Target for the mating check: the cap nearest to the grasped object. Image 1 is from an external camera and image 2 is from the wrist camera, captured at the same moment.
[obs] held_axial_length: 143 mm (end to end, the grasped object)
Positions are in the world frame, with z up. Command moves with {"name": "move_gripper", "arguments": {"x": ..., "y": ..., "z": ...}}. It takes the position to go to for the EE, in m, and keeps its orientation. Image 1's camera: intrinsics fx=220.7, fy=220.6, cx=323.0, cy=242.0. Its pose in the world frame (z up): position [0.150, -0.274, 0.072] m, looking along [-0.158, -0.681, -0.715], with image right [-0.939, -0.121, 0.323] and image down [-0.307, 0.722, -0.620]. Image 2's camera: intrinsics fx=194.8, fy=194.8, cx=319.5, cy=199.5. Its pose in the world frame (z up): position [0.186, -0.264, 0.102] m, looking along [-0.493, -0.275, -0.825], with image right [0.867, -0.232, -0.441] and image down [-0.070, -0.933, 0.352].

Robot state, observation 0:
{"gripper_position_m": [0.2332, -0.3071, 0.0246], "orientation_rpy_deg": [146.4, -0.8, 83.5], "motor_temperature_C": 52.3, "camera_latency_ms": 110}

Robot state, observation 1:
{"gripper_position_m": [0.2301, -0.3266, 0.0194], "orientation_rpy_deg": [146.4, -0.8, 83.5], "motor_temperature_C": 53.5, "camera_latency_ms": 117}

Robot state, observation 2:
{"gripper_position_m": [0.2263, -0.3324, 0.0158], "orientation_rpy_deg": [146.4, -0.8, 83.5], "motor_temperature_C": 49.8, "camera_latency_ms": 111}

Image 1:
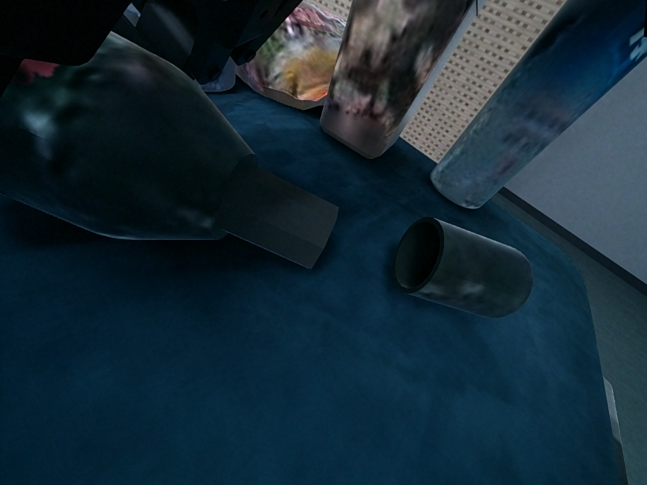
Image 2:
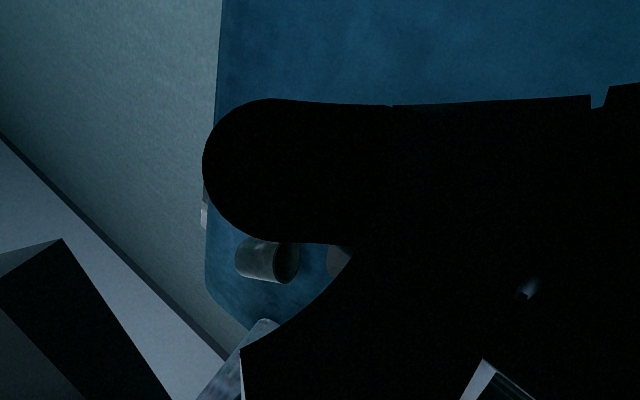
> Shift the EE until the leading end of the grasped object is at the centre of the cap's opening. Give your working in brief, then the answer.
Now at [0.2263, -0.3324, 0.0158]
Move by [-0.0320, -0.0036, 0.0031]
x: 0.2263 - 0.0320 = 0.1943
y: -0.3324 - 0.0036 = -0.3360
z: 0.0158 + 0.0031 = 0.0189
So: {"name": "move_gripper", "arguments": {"x": 0.1943, "y": -0.3360, "z": 0.0189}}

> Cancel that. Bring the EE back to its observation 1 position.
{"name": "move_gripper", "arguments": {"x": 0.2301, "y": -0.3266, "z": 0.0194}}

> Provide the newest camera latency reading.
111 ms
